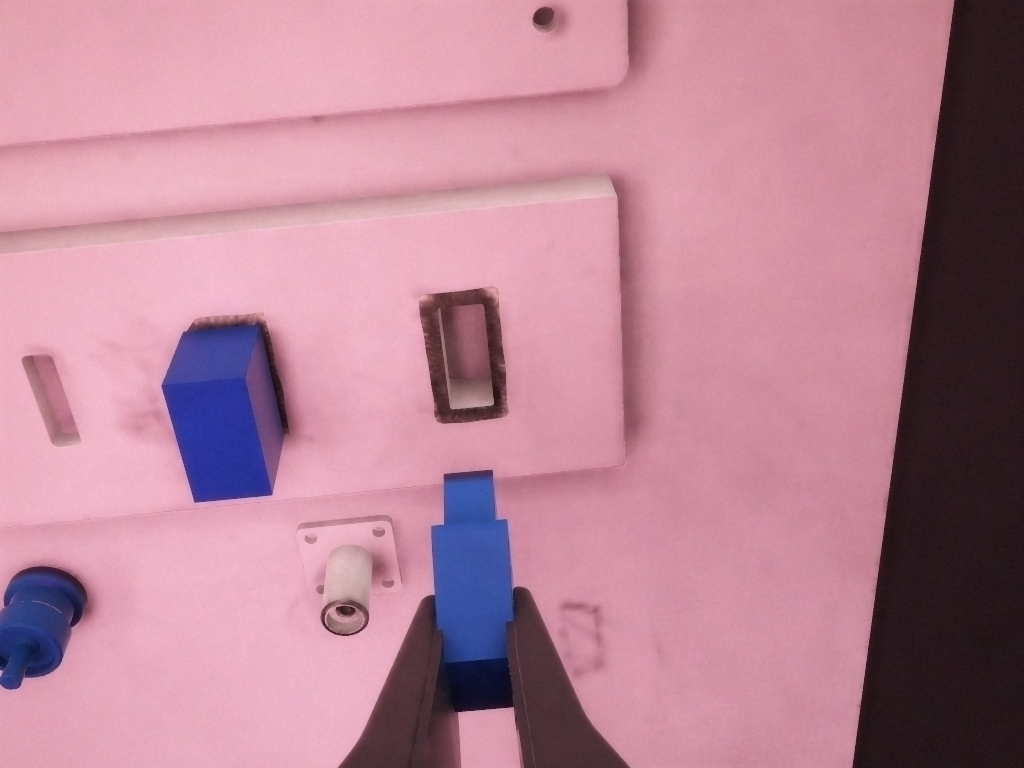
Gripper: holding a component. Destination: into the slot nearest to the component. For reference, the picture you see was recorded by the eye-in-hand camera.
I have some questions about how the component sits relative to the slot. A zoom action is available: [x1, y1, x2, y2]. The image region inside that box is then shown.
[140, 178, 730, 768]
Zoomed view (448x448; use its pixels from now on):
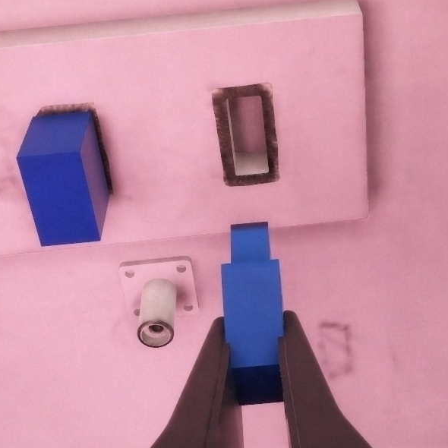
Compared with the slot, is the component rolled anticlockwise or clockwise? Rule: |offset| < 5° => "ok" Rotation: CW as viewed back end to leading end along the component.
ok
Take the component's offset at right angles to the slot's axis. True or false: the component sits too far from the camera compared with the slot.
True
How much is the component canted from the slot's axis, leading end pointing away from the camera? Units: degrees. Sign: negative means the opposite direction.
-7
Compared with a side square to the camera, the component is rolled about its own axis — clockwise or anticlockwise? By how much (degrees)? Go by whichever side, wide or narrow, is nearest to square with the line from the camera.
Anticlockwise, 3°
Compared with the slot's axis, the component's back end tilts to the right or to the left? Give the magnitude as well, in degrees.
Left, 1°
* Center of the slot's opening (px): [247, 137]
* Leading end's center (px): [253, 260]
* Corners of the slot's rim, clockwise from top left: [225, 98], [261, 94], [269, 174], [235, 178]
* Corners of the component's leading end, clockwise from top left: [230, 224], [267, 221], [275, 293], [240, 296]
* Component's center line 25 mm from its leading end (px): [258, 377]
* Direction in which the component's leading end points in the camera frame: [-0.06, -0.63, 0.78]
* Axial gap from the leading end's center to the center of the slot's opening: 33.2 mm
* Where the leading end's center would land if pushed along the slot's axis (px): [248, 162]
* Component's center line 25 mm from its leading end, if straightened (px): [259, 363]
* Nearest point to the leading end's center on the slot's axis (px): [253, 233]
